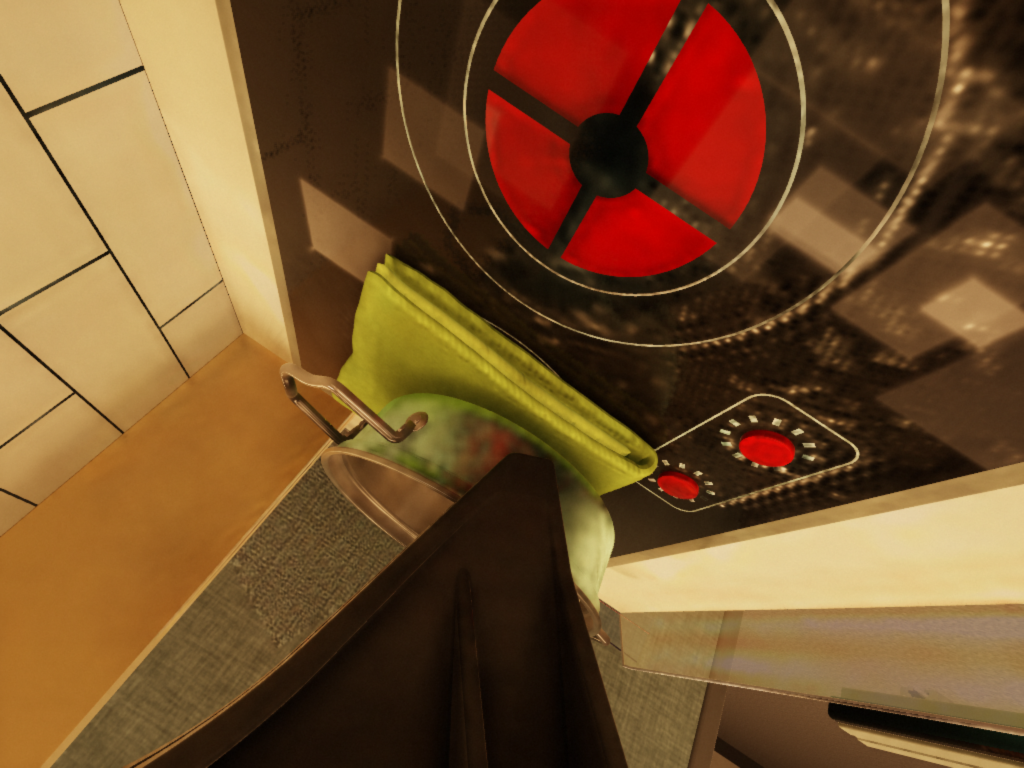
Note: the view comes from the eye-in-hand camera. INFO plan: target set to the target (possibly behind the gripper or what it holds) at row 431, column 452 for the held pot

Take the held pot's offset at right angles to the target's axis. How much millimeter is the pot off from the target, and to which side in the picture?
21.8 mm to the right
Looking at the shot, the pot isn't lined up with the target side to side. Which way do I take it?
Left
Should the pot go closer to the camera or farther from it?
Farther
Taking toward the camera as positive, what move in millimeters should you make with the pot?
-10.3 mm
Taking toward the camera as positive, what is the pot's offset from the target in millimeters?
10.3 mm
